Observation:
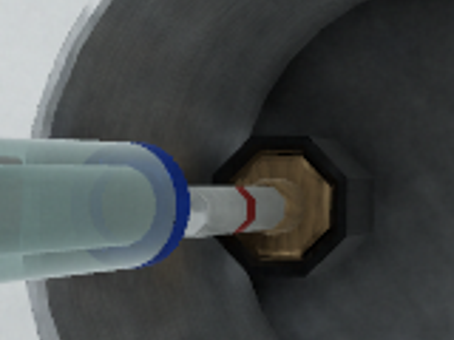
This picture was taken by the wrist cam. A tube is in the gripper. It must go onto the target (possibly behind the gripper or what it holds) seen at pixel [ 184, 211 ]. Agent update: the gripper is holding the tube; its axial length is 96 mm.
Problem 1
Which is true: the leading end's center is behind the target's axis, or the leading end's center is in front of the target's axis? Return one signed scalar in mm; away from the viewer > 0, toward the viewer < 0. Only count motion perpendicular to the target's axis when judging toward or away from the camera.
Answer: 6

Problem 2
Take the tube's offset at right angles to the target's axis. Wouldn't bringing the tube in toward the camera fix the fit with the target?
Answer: Yes

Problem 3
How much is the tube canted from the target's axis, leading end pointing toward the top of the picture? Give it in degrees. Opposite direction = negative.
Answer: 0.2

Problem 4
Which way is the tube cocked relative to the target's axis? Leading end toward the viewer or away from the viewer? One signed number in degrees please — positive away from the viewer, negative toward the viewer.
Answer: -11.3

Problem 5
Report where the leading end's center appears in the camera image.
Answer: [137, 204]

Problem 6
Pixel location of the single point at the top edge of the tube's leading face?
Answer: [135, 142]

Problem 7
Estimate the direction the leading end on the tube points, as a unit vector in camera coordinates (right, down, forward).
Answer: [0.41, 0.02, 0.91]

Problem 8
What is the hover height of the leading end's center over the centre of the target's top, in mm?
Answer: 14 mm

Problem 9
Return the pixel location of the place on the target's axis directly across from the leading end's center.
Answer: [162, 212]

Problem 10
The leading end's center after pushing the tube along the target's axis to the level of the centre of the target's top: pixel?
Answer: [160, 203]
